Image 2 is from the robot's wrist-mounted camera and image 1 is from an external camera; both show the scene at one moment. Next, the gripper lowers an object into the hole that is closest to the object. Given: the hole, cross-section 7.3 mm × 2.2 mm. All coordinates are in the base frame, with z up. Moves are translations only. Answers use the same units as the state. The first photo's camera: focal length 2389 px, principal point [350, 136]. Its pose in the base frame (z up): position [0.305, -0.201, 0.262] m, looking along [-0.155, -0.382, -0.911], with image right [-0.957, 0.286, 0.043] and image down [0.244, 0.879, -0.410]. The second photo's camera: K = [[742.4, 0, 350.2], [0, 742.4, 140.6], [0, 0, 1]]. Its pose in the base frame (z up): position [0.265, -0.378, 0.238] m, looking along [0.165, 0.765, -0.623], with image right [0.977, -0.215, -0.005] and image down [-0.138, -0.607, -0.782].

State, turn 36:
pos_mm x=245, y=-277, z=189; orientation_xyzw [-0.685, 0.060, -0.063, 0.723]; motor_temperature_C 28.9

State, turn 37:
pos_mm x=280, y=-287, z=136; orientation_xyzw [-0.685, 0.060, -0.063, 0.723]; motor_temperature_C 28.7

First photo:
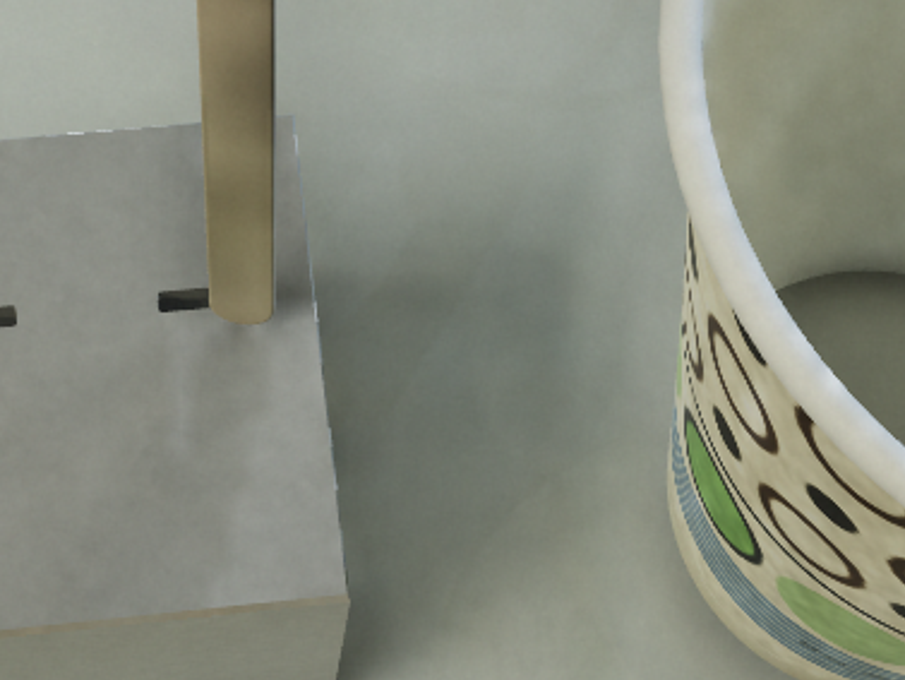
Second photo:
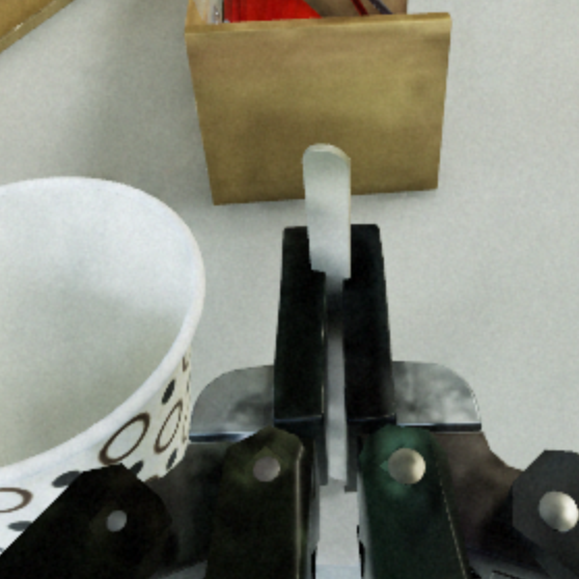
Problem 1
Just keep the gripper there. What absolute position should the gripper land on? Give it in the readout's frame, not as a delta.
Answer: x=280, y=-287, z=136
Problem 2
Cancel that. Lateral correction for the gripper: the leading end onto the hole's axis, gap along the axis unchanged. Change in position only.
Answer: x=4, y=-4, z=0
